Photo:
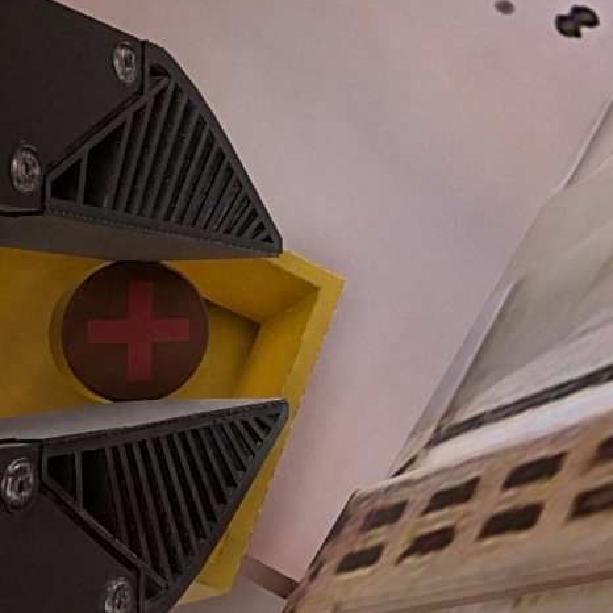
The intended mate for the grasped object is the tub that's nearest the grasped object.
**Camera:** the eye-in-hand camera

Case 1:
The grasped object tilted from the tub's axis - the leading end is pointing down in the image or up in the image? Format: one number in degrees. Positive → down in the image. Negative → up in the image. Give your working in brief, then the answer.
Leading end at x=123, y=331
10 mm back along its center line: x=147, y=330
If it were straight, that would be at x=144, y=316
The difference has a component of 12.9 px down in the image
At about 6.17 px/mm, that's 12.9 / 6.17 = 2.1 mm
Its rear end leans asin(2.1 / 10) = 12° that way, so its leading end points up in the image
So: -12
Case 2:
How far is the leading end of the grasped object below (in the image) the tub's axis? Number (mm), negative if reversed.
-2.3
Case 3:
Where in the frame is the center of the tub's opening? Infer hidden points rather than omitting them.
x=130, y=355
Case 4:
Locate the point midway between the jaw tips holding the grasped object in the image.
x=203, y=328
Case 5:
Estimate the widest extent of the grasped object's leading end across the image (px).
148 px
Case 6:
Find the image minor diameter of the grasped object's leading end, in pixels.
140 px
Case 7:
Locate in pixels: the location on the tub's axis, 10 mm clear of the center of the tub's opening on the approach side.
x=151, y=340
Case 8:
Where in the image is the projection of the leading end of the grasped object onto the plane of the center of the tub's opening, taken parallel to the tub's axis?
x=114, y=338
